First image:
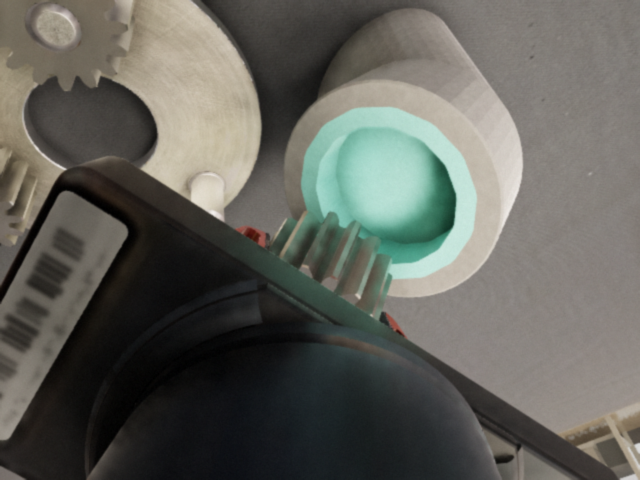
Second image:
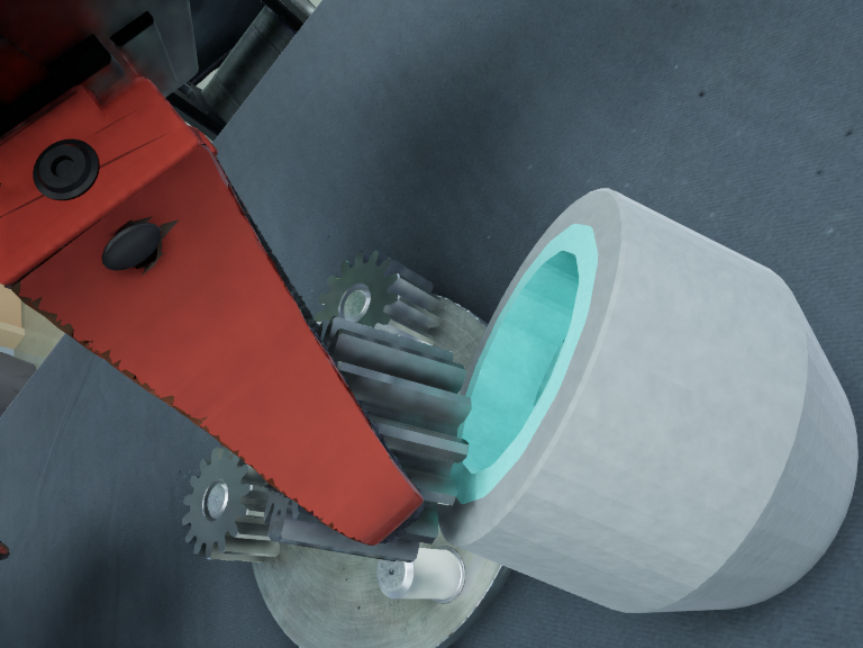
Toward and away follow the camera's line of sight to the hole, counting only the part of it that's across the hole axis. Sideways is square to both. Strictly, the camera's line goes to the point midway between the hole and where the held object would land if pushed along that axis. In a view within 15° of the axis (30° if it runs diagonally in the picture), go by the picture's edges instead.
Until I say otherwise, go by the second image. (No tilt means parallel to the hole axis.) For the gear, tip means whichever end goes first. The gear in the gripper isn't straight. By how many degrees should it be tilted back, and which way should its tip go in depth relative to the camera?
12.5°, tip toward the camera
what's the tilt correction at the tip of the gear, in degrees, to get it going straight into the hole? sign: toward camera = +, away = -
+12.5°
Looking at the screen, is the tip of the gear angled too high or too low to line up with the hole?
Too high
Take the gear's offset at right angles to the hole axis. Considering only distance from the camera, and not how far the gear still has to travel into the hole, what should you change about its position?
Move it closer to the camera
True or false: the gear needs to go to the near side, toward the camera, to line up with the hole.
True
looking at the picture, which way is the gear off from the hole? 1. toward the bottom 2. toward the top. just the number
1
